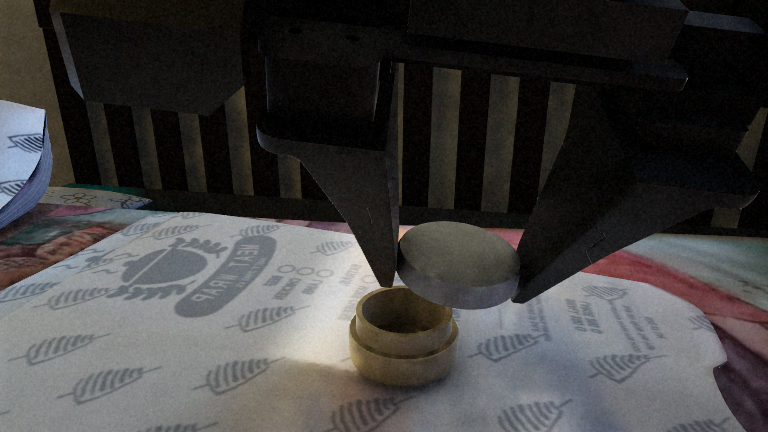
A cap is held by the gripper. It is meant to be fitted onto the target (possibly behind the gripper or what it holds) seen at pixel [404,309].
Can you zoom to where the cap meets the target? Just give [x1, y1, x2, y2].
[280, 102, 610, 432]
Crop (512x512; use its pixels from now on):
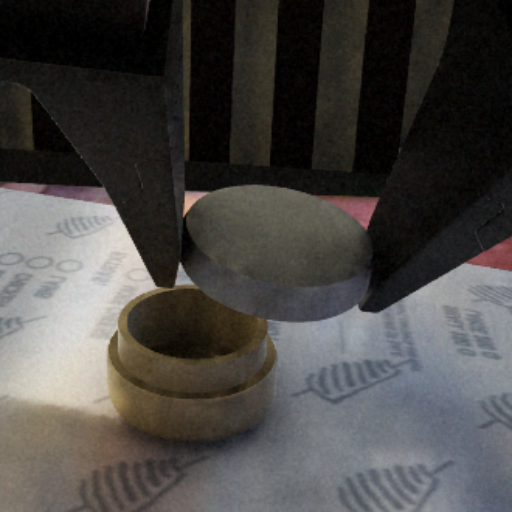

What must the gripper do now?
Swing the cap's upper end 6.4° left and 5.6° away from the camera, pivoting on its bottom. Move the cap 0.0167 m left and 0.0066 m away from the camera. Then guide it straight on.

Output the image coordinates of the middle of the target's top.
(192, 321)

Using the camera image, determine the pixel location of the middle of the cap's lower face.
(272, 264)

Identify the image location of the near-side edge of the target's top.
(187, 364)

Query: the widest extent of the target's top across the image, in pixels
150 px

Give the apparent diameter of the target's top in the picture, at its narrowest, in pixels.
80 px

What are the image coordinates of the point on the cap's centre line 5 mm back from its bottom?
(276, 243)

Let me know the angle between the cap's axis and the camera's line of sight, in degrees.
57.3°

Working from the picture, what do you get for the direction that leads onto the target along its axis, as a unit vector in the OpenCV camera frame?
[0.00, 0.93, 0.38]

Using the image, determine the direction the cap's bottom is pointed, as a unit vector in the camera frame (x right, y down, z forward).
[-0.11, 0.87, 0.47]

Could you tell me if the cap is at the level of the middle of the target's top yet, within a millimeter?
No

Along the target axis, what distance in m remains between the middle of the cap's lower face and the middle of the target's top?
0.0189 m

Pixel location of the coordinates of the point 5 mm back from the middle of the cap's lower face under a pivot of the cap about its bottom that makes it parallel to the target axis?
(273, 242)
